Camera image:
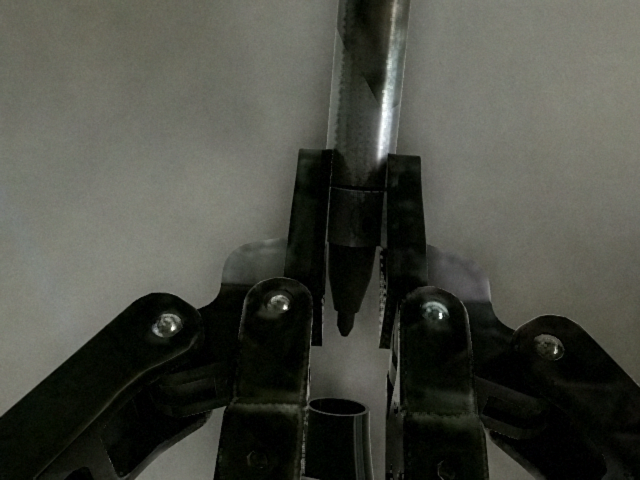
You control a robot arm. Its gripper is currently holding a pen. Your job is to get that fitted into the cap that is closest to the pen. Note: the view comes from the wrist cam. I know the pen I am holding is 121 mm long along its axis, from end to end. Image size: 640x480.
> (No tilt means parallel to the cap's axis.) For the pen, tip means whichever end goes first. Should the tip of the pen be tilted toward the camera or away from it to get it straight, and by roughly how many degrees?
Toward the camera, 11°

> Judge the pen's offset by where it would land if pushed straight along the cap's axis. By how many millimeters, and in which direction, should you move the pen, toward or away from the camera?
2.9 mm away from the camera
